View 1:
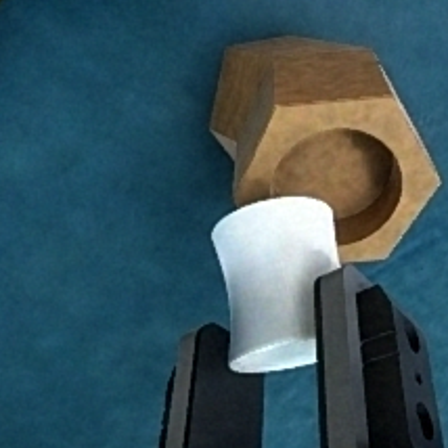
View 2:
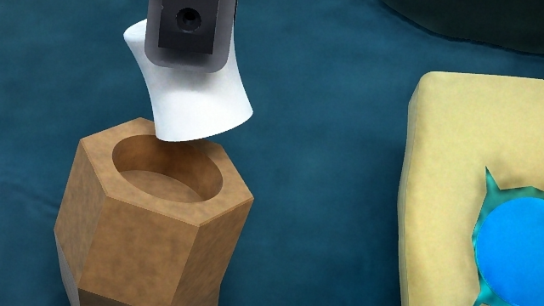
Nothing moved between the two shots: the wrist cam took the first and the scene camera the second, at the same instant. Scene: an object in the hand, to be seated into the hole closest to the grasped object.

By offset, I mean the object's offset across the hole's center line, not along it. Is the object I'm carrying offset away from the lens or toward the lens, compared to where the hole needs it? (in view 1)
It's offset away from the lens.

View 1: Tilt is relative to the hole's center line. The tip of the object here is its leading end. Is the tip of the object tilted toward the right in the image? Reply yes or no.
no

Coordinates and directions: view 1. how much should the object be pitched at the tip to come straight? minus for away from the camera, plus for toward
-33°

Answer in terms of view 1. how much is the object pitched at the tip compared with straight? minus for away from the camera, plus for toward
+33°

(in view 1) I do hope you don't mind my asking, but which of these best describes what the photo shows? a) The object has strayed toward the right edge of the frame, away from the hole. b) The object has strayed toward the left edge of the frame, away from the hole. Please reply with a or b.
b

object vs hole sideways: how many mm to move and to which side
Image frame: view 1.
16 mm, right
